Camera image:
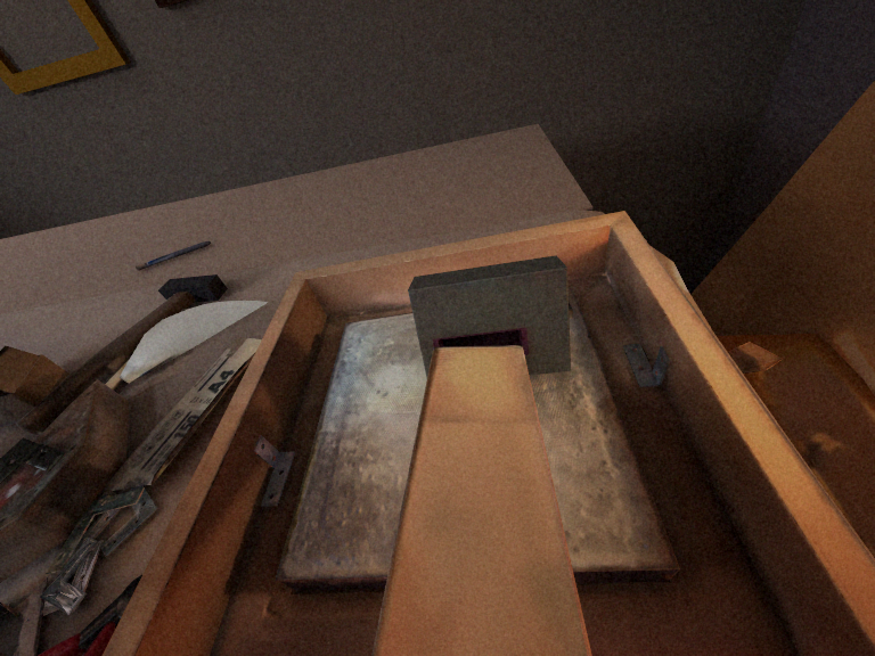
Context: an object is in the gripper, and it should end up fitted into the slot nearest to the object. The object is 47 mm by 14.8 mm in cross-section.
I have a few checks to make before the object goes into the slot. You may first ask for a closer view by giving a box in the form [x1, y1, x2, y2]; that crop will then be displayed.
[300, 166, 790, 656]
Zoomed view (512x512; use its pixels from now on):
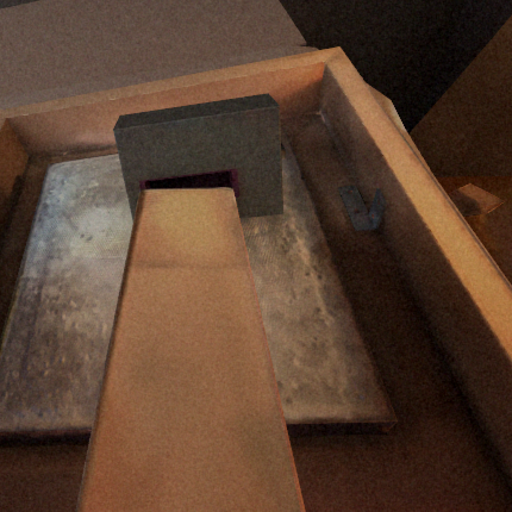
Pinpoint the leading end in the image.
[186, 199]
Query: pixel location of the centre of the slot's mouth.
[189, 189]
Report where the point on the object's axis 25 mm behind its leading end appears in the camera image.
[186, 226]
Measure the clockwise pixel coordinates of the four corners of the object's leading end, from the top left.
[139, 187], [232, 186], [231, 211], [141, 212]
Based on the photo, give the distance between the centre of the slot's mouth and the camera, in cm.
21.6 cm
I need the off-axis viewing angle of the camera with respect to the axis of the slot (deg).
27
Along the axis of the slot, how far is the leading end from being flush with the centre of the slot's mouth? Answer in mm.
15.4 mm
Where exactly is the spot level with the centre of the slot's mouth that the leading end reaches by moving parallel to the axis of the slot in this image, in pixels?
[185, 186]
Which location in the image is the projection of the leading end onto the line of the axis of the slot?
[189, 202]
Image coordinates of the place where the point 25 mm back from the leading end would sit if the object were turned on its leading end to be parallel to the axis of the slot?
[187, 226]
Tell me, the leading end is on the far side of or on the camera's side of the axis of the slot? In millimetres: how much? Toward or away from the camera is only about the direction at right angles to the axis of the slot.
1.6 mm to the camera's side
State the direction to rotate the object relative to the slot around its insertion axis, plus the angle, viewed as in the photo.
counterclockwise, 6°
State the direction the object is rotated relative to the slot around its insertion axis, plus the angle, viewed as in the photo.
clockwise, 6°
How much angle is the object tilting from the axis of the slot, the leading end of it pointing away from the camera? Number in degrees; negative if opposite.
-1
